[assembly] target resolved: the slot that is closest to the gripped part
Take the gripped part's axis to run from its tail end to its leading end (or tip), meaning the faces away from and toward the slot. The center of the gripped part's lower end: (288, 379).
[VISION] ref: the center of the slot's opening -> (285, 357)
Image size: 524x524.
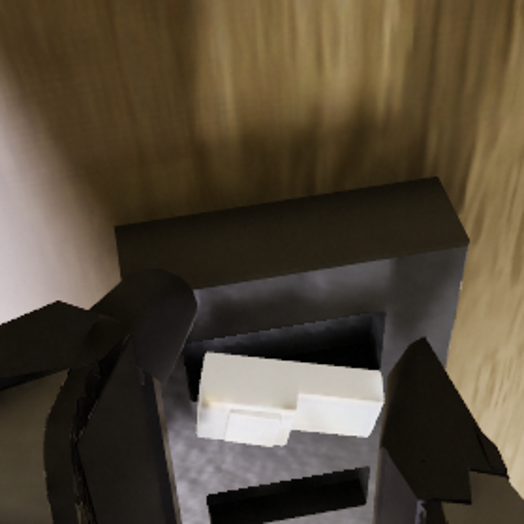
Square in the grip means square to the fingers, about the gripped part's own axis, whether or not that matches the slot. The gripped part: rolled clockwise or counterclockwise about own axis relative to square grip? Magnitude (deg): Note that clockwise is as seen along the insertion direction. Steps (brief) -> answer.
Across its leading end, its midline runs from (202, 370) to (373, 388)
Square in the fingers, that would run from (202, 381) to (376, 376)
So it's rolled about 12° clockwise
Final answer: 12° clockwise

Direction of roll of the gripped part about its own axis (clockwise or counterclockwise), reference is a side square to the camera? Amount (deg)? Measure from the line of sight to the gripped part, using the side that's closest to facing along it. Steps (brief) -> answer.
Across its leading end, its midline runs from (202, 370) to (373, 388)
Square to the camera, that would run from (201, 381) to (376, 377)
So it's rolled about 11° clockwise
Final answer: 11° clockwise

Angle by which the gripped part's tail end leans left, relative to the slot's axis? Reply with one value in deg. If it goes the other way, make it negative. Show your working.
Leading end at (288, 379)
10 mm back along its center line: (289, 434)
If it were straight, that would be at (303, 432)
The difference has a component of 13.5 px left
At about 7.12 px/mm, that's 13.5 / 7.12 = 1.9 mm
Its tail end leans asin(1.9 / 10) = 11° that way, so its leading end points right
Final answer: 11

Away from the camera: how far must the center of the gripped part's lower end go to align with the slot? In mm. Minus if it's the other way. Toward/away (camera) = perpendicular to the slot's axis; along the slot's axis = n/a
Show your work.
Leading end at (288, 379), slot at (285, 357)
Gap along the axis ≈ 3.7 mm
Pushed straight in, it lands at (283, 360)
Its miss has a component of 2.6 px away from the camera
Scale that way ≈ 4.35 px/mm
Offset = 2.6 / 4.35 = 0.6 mm
Final answer: -0.6

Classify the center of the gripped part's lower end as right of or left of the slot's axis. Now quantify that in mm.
0.4 mm left

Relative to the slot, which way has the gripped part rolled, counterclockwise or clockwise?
Clockwise

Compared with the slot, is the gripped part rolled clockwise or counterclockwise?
Clockwise

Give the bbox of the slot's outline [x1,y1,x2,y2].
[181, 310, 386, 402]

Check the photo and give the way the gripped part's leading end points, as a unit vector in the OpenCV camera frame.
[0.01, -0.79, 0.61]

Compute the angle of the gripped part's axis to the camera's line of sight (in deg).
50

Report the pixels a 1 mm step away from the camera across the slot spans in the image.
4.4

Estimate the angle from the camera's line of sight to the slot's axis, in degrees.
49

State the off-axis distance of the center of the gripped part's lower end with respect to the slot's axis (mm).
0.7
